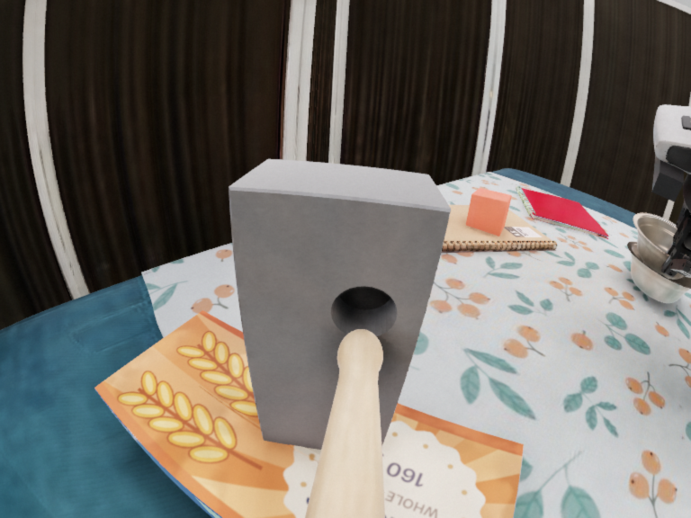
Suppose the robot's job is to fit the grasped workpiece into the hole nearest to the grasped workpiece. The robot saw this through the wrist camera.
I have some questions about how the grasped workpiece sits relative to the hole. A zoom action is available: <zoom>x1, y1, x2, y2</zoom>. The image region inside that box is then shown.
<zoom>260, 220, 500, 460</zoom>
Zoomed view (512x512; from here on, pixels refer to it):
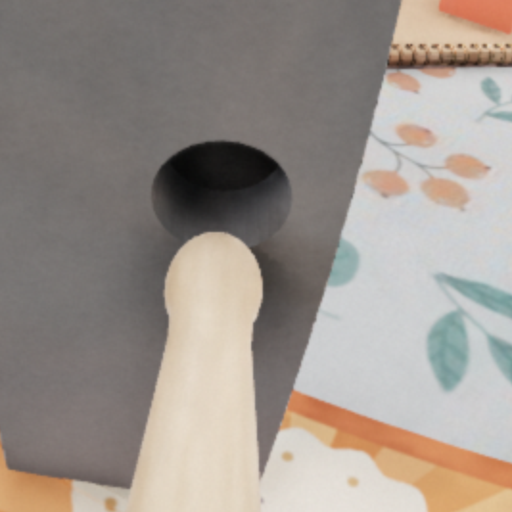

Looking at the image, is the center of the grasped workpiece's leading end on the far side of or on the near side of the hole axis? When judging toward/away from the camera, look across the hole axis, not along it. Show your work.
Leading end at [217, 241], hole at [221, 199]
Gap along the axis ≈ 0.9 mm
Pushed straight in, it lands at [217, 236]
Its miss has a component of 36.6 px to the far side
Scale that way ≈ 6.4 px/mm
Offset = 36.6 / 6.4 = 5.7 mm
Final answer: far side

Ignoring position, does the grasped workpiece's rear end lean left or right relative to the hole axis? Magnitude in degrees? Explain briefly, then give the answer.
Leading end at [217, 241]
20 mm back along its center line: [205, 386]
If it were straight, that would be at [209, 373]
The difference has a component of 2.7 px left
At about 9.97 px/mm, that's 2.7 / 9.97 = 0.3 mm
Its rear end leans asin(0.3 / 20) = 1° that way, so its leading end points right
Final answer: left, 1°

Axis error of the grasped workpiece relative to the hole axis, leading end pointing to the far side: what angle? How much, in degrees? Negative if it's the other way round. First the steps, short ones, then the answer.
Leading end at [217, 241]
20 mm back along its center line: [205, 386]
If it were straight, that would be at [209, 373]
The difference has a component of 15.1 px to the far side
At about 5.77 px/mm, that's 15.1 / 5.77 = 2.6 mm
Its rear end leans asin(2.6 / 20) = 7° that way, so its leading end points to the near side
Final answer: -7

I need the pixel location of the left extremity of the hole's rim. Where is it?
[150, 195]

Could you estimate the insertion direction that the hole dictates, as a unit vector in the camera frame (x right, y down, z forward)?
[0.08, -0.48, 0.87]

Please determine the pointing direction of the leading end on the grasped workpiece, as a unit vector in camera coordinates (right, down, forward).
[0.09, -0.59, 0.80]

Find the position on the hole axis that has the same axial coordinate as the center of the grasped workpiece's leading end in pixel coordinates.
[221, 204]
